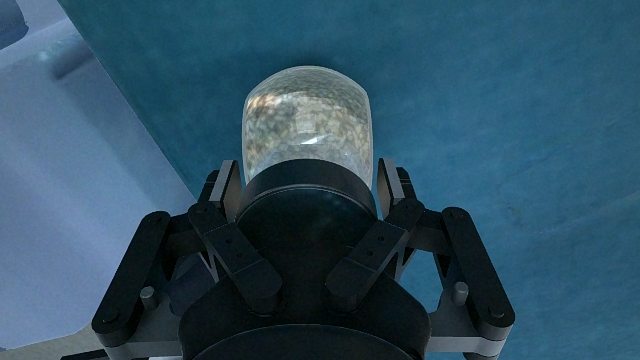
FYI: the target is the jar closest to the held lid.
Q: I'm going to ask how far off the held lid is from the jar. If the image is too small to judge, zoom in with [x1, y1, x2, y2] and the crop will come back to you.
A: [220, 100, 420, 300]
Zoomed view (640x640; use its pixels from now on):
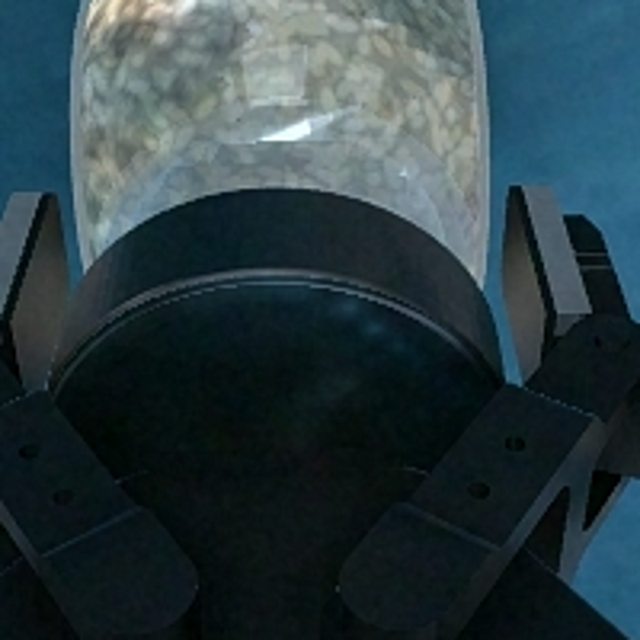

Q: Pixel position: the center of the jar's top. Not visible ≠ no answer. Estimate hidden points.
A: (285, 345)

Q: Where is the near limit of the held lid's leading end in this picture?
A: (281, 184)

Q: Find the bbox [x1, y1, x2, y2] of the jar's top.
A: [92, 183, 479, 481]

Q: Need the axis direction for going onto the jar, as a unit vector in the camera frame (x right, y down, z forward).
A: [-0.02, -0.59, 0.81]

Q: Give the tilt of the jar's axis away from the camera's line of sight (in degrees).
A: 40

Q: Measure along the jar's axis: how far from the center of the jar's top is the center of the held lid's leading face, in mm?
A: 8.4 mm

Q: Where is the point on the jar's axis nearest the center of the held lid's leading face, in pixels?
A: (285, 381)

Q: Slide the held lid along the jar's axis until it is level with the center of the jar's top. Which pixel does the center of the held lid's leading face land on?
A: (280, 333)

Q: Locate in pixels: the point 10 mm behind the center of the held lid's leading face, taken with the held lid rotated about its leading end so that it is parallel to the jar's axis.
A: (279, 415)

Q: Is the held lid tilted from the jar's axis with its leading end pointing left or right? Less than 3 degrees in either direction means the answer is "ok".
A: ok

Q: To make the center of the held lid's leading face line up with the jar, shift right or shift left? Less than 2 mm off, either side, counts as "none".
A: none

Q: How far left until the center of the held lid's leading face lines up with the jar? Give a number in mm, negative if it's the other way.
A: -0.9

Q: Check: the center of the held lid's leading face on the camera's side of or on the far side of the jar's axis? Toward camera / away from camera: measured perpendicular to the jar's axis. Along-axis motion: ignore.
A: Camera's side

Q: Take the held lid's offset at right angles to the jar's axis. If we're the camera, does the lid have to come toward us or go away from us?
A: away from us
